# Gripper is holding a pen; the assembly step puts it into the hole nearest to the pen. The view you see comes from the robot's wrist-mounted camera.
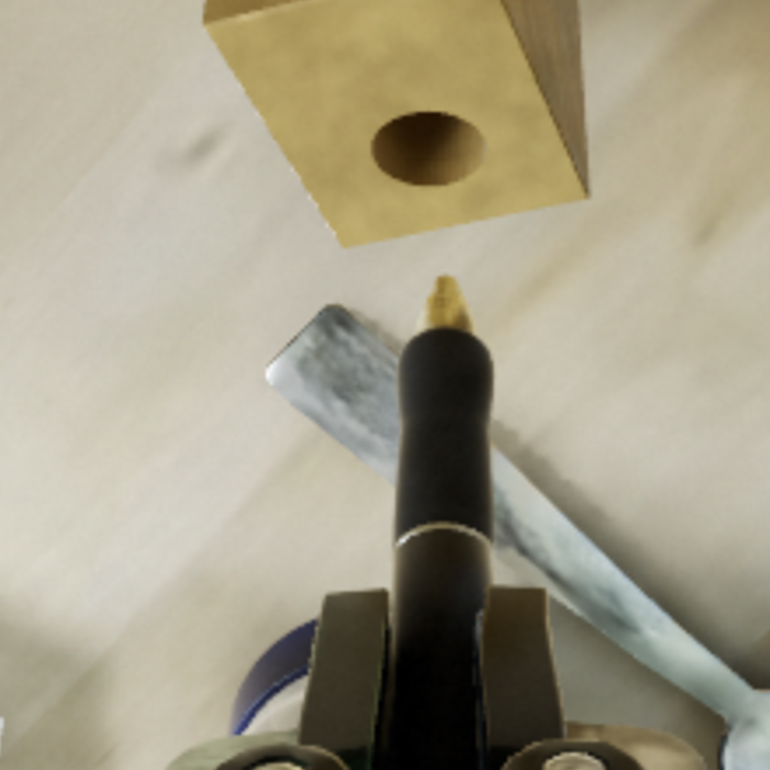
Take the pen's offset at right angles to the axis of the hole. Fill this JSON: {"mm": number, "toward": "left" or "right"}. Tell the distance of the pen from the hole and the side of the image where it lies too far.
{"mm": 2.5, "toward": "right"}

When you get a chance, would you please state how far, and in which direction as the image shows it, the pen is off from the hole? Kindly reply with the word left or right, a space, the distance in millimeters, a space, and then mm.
right 2.5 mm

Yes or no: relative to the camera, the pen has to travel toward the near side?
Yes

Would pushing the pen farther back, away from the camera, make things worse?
Yes

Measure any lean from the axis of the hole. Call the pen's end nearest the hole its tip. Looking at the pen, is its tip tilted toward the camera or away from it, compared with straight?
away

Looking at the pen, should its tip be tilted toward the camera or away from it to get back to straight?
toward
